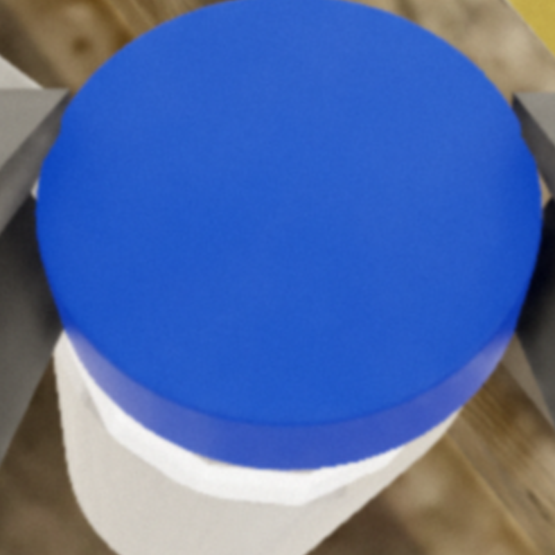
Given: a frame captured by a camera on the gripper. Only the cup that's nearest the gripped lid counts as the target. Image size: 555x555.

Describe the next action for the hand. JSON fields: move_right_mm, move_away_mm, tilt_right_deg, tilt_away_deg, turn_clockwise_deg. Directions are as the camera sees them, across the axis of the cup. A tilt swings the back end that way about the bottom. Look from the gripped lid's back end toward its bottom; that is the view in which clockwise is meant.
{"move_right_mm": -0.1, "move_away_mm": -2.8, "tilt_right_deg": 11, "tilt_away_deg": -2, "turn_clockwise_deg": 0}
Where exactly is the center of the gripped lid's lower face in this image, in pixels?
(290, 250)
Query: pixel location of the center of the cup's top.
(270, 297)
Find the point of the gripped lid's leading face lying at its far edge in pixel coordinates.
(363, 69)
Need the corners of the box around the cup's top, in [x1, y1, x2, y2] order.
[71, 122, 458, 486]
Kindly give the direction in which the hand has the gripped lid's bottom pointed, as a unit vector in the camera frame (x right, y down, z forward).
[-0.01, 0.40, 0.92]
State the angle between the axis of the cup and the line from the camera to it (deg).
24.6 degrees
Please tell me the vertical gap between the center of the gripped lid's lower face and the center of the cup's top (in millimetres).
5.8 mm
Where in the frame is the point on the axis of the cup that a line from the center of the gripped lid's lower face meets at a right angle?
(279, 274)
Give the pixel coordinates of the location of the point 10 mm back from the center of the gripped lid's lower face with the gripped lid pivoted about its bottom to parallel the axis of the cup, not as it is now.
(308, 203)
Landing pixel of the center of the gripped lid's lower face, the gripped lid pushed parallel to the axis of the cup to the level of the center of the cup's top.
(280, 274)
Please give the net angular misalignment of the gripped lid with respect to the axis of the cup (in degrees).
11.4 degrees
